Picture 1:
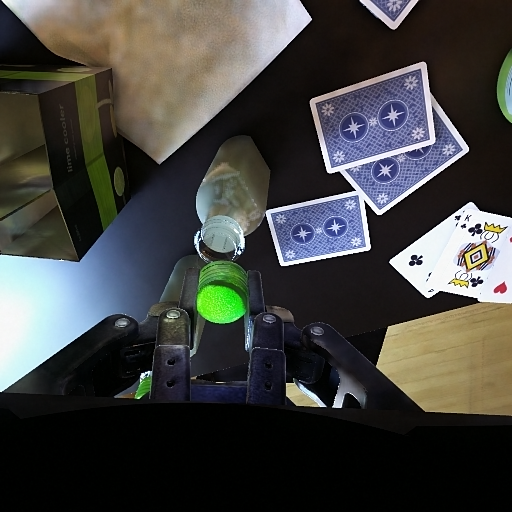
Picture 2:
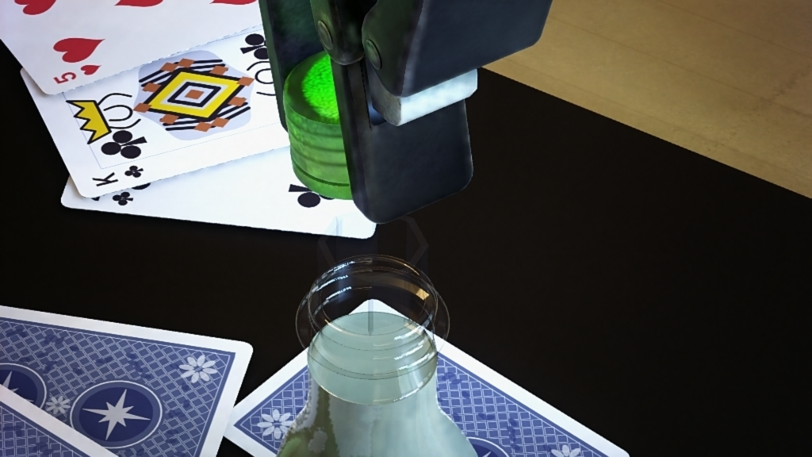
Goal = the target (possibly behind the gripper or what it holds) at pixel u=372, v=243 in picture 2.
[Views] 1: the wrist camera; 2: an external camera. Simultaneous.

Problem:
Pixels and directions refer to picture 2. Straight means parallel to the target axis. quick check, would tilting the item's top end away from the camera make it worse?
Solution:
yes
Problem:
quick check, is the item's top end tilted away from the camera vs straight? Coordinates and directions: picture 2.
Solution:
yes
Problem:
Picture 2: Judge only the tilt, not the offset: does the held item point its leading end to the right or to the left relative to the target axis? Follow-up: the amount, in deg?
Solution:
Right, 6°
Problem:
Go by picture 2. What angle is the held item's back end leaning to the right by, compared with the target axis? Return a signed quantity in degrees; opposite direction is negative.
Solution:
-6
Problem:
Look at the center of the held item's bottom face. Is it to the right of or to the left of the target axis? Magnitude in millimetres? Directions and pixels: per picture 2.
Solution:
Left, 2.1 mm
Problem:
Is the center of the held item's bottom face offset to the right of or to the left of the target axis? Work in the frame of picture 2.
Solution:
Left
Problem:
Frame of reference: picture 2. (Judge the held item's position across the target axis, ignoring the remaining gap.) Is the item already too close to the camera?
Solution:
No
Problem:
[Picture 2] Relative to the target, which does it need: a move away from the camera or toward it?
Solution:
toward
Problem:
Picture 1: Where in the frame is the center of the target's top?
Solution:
(213, 261)
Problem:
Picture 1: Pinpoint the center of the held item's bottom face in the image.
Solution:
(222, 282)
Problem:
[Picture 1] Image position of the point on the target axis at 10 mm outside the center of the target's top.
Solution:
(210, 272)
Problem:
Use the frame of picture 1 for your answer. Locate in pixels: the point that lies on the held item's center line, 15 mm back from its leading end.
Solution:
(222, 299)
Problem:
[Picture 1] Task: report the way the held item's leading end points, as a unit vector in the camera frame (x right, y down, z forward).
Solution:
[-0.05, -0.49, 0.87]
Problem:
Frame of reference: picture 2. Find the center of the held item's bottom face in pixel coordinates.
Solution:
(361, 158)
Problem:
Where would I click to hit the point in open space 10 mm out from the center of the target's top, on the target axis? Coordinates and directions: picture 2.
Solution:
(373, 204)
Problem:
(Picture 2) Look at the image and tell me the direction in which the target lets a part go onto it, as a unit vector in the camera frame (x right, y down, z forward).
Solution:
[-0.01, 0.73, 0.68]
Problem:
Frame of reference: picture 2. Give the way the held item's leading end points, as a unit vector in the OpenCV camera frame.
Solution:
[0.10, 0.78, 0.62]
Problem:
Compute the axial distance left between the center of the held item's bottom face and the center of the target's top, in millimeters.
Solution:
14.9 mm
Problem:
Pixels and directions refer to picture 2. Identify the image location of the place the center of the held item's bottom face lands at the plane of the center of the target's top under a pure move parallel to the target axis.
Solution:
(361, 217)
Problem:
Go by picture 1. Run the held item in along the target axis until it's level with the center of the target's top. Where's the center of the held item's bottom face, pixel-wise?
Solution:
(226, 266)
